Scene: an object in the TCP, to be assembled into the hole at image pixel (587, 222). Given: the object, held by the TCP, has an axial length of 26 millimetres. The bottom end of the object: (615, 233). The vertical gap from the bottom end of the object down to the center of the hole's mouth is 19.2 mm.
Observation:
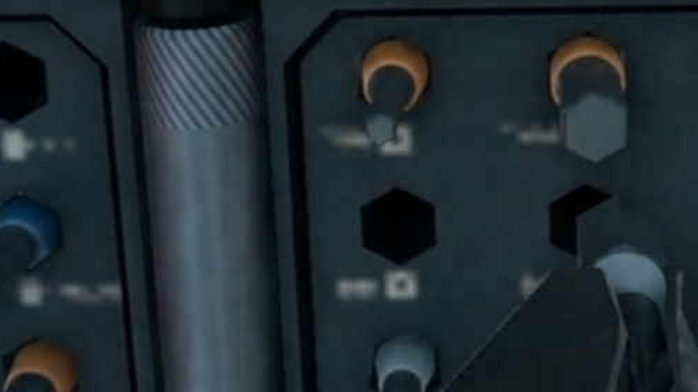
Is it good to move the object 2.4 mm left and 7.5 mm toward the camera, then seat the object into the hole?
Not yet. That move goes the wrong way. Move the object 2.4 mm left and 7.5 mm away from the camera. Then guide it straight in.
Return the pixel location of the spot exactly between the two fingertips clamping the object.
(631, 356)
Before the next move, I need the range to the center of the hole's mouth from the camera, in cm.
14.0 cm
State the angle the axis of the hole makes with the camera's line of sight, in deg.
24
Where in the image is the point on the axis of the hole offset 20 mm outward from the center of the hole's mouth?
(599, 324)
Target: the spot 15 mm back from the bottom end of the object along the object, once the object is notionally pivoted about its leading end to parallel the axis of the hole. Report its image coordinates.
(630, 322)
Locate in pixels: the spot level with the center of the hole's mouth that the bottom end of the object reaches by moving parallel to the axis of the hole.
(601, 147)
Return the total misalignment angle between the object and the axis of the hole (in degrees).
1
